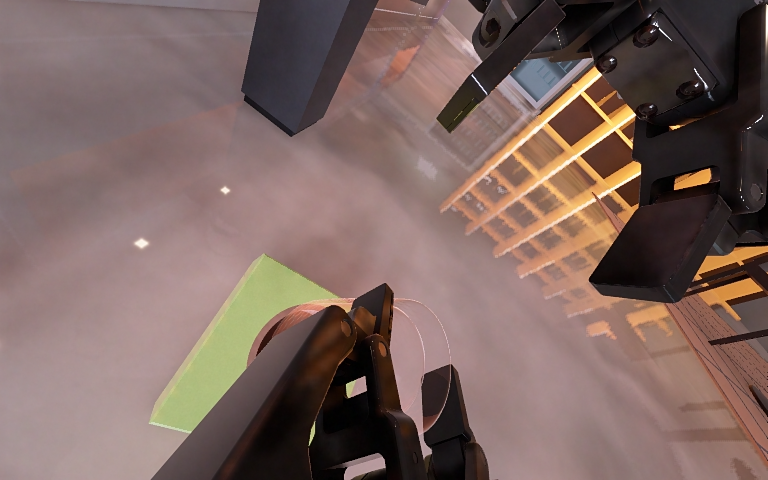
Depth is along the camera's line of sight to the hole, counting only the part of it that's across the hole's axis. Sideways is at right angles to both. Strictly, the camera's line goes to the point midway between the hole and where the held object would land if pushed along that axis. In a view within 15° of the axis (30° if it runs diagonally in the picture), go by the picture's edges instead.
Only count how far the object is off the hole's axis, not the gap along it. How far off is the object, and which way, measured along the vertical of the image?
6.3 mm toward the top
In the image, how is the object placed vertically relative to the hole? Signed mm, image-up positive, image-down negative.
+6.3 mm
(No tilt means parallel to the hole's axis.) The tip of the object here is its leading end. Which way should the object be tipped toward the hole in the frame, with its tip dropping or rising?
rising
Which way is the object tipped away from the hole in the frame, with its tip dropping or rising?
dropping
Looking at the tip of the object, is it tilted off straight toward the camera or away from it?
Toward
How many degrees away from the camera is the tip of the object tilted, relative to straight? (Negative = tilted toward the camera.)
-5°
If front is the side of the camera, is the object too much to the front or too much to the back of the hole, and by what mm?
Too much to the front, 5.2 mm.
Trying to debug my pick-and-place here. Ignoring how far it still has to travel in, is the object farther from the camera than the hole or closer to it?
Closer
